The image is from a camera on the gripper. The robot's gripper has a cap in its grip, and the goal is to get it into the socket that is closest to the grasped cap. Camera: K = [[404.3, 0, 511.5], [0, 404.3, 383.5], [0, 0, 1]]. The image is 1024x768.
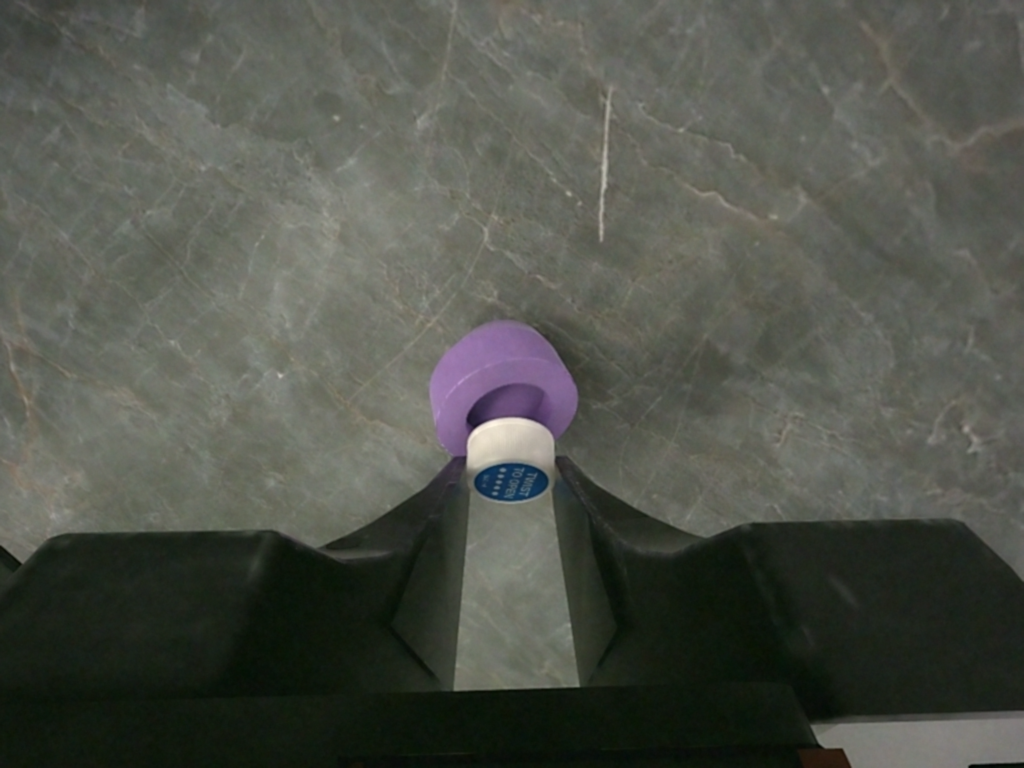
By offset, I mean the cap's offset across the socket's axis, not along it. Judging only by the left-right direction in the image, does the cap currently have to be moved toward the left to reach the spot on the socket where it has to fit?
No

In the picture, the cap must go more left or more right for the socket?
More right

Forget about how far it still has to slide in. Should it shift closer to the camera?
Yes

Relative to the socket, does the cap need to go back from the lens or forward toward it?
Forward toward the lens, 3.8 mm.

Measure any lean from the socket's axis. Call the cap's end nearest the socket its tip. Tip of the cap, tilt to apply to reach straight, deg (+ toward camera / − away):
-2°

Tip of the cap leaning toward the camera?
Yes

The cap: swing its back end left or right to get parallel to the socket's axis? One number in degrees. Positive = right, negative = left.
15

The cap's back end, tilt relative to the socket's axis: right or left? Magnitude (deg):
Left, 15 degrees

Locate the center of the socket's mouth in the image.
x=509, y=418

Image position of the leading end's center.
x=510, y=444

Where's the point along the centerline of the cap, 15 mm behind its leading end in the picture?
x=511, y=481

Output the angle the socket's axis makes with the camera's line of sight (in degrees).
47 degrees

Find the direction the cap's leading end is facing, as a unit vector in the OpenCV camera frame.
[-0.02, -0.72, 0.69]

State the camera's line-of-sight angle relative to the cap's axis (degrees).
55 degrees

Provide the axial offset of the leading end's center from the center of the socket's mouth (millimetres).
8.7 mm

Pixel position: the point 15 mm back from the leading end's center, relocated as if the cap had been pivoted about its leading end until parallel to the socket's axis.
x=522, y=477

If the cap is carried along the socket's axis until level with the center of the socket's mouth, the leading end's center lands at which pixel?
x=504, y=427
